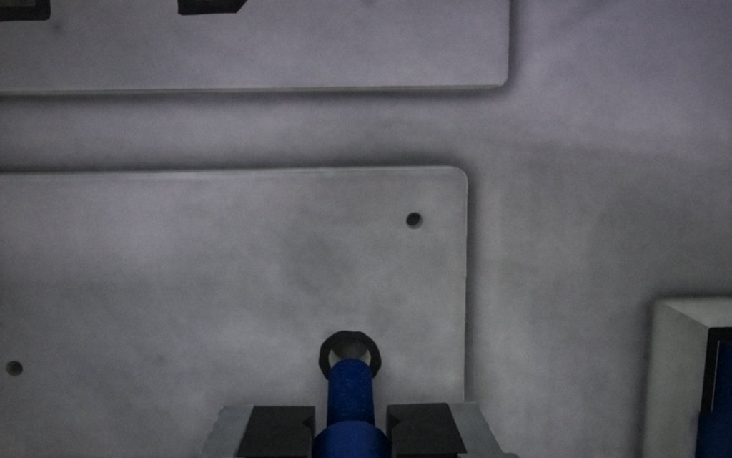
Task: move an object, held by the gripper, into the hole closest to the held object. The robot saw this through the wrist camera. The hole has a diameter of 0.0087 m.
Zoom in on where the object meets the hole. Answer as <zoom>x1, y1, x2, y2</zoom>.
<zoom>280, 268, 470, 458</zoom>
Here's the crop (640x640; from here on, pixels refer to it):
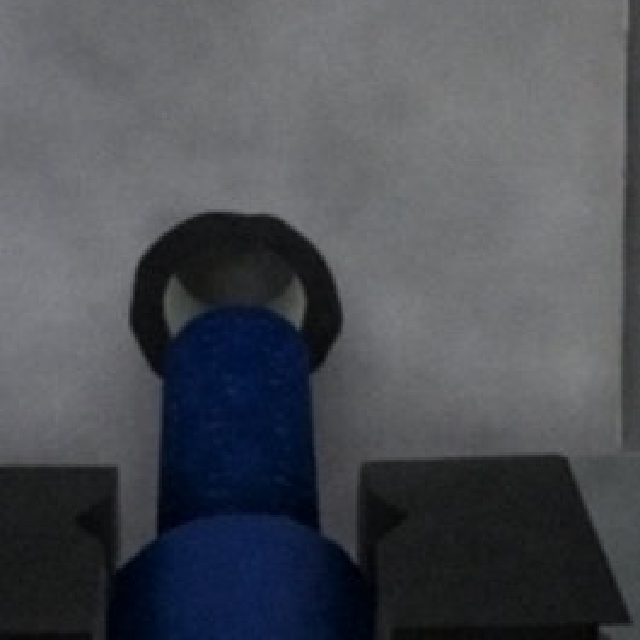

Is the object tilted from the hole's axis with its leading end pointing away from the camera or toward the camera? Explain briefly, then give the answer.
If it were straight, the object would be seen about 25° from end-on
It's seen about 36° from end-on
Its back end leans 36 - 25 = 11° away from the camera, so its leading end points toward the camera
Answer: Toward

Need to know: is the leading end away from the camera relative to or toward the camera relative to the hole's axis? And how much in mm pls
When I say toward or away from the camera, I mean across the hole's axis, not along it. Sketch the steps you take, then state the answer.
Leading end at x=236, y=358, hole at x=234, y=309
Gap along the axis ≈ 8.1 mm
Pushed straight in, it lands at x=237, y=301
Its miss has a component of 7.4 px toward the camera
Scale that way ≈ 15.3 px/mm
Offset = 7.4 / 15.3 = 0.5 mm
Answer: Toward, 0.5 mm

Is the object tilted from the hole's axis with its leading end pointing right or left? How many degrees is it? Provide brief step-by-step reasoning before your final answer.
Leading end at x=236, y=358
20 mm back along its center line: x=239, y=619
If it were straight, that would be at x=234, y=547
The difference has a component of 6.9 px right
At about 21.53 px/mm, that's 6.9 / 21.53 = 0.3 mm
Its back end leans asin(0.3 / 20) = 1° that way, so its leading end points left
Answer: Left, 1°

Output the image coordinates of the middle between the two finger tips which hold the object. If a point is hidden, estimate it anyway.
x=238, y=580

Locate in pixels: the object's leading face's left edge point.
x=163, y=359

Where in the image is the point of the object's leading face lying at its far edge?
x=235, y=419

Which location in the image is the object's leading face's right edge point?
x=309, y=358

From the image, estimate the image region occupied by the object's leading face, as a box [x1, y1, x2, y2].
[164, 298, 308, 418]

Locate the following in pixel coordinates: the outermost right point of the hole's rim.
x=306, y=309

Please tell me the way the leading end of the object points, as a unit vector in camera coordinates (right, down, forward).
[-0.04, -0.36, 0.93]
